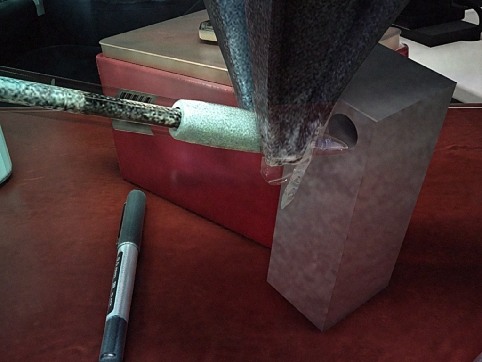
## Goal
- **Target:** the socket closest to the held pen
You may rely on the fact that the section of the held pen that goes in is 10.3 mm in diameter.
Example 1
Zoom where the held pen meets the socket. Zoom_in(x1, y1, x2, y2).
zoom_in(300, 80, 430, 210)
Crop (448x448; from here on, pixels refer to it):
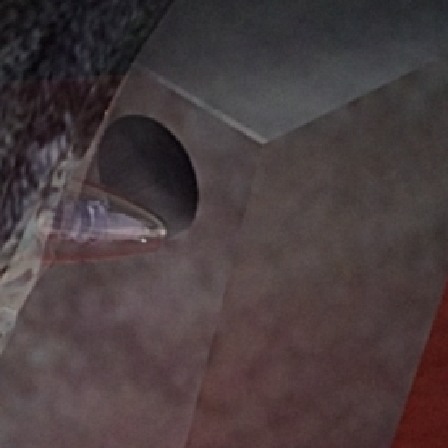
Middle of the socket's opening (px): x=146, y=178
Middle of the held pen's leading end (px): x=156, y=233
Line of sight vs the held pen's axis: 49 degrees
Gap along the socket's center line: 7 mm
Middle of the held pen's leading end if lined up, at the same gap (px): x=94, y=203
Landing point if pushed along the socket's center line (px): x=209, y=207
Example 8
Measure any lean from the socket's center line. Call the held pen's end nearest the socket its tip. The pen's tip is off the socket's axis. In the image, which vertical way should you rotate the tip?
Up
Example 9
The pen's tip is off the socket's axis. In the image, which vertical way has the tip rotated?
Down
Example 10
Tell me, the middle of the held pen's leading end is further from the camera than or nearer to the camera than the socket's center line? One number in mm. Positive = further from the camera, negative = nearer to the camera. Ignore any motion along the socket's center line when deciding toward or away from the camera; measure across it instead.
-5
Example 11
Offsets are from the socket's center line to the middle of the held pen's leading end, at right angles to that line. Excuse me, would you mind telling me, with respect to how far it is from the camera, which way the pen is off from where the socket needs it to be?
Too near the camera
